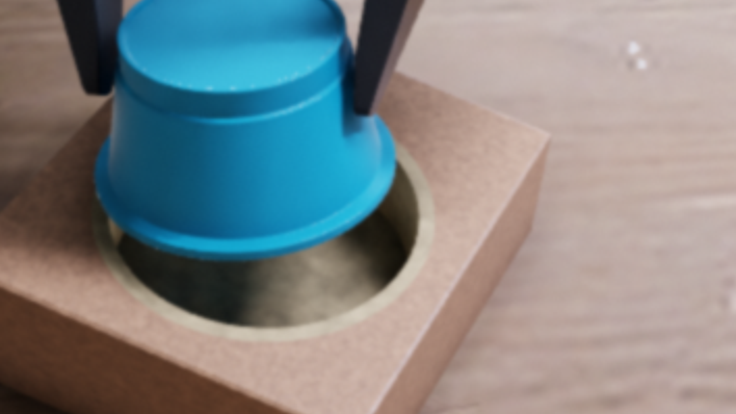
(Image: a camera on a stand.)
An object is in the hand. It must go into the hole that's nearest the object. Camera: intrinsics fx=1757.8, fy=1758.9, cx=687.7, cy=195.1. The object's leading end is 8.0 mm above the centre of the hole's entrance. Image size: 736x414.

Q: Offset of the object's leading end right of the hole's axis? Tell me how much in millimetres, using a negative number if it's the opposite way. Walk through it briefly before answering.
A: Leading end at (248, 167), hole at (267, 209)
Gap along the axis ≈ 8.0 mm
Pushed straight in, it lands at (247, 188)
Its miss has a component of 20.9 px left
Scale that way ≈ 3.94 px/mm
Offset = 20.9 / 3.94 = 5.3 mm
Answer: -5.3
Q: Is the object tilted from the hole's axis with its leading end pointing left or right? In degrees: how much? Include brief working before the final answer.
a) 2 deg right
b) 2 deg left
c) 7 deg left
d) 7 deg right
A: Leading end at (248, 167)
30 mm back along its center line: (237, 71)
If it were straight, that would be at (251, 84)
The difference has a component of 14.5 px left
At about 4.17 px/mm, that's 14.5 / 4.17 = 3.5 mm
Its top leans asin(3.5 / 30) = 7° that way, so its leading end points right
Answer: d
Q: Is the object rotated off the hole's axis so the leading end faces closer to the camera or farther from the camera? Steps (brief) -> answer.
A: If it were straight, the object would be seen about 43° from end-on
It's seen about 53° from end-on
Its top leans 53 - 43 = 10° farther from the camera, so its leading end points closer to the camera
Answer: closer
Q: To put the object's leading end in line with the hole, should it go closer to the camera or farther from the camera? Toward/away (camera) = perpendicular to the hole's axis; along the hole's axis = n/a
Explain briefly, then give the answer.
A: Leading end at (248, 167), hole at (267, 209)
Gap along the axis ≈ 8.0 mm
Pushed straight in, it lands at (247, 188)
Its miss has a component of 20.2 px farther from the camera
Scale that way ≈ 2.84 px/mm
Offset = 20.2 / 2.84 = 7.1 mm
Answer: closer
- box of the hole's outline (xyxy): [108, 102, 418, 328]
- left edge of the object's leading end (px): (96, 173)
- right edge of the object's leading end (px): (395, 160)
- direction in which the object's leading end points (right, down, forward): [-0.07, 0.79, 0.61]
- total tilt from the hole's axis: 12 deg
